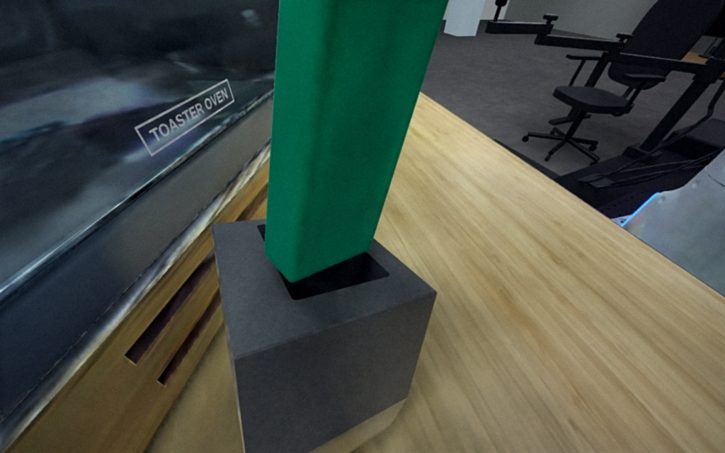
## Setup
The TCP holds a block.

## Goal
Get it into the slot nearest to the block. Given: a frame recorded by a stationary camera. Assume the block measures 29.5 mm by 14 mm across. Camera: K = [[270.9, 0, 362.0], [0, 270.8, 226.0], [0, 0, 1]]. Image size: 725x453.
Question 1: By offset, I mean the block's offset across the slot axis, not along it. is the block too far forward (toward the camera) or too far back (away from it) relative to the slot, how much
too far back, 1.6 mm

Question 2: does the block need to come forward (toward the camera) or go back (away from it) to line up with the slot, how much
forward, 1.6 mm

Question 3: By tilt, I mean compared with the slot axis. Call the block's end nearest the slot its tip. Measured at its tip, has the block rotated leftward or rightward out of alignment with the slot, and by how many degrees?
Leftward, 7°

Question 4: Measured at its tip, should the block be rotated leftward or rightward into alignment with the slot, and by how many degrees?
Rightward, 7°

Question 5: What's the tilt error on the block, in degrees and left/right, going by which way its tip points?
7° left

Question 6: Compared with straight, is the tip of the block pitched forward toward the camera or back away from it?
The tip is pitched back away from the camera.

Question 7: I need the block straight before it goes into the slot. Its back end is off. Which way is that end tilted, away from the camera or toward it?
Toward the camera.

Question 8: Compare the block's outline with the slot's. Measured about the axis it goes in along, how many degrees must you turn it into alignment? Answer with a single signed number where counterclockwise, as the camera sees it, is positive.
-16 degrees

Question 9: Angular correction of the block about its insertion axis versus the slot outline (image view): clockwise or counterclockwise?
clockwise

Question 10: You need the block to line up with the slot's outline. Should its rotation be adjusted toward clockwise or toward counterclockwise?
It should be adjusted toward clockwise.

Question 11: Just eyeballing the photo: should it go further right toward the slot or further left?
It should go further right.

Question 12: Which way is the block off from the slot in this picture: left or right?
left
